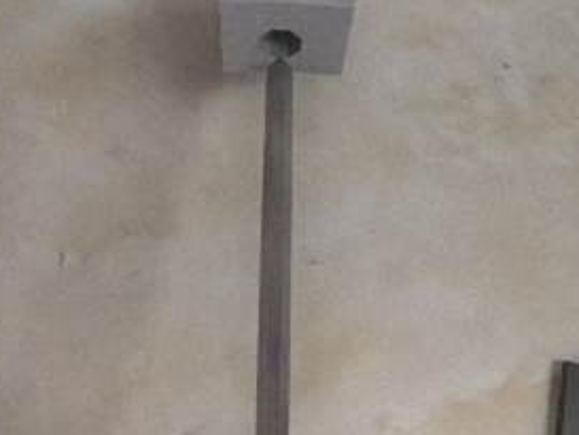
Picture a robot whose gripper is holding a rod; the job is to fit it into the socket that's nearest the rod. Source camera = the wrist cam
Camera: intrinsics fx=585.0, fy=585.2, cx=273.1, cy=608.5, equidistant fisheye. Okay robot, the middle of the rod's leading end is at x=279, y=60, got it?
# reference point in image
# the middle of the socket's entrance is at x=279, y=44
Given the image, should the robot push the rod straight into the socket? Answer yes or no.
No. Move the rod 0.18 cm to the near side. Then slide it straight in.
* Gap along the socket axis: 0.36 cm
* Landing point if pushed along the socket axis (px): x=280, y=50
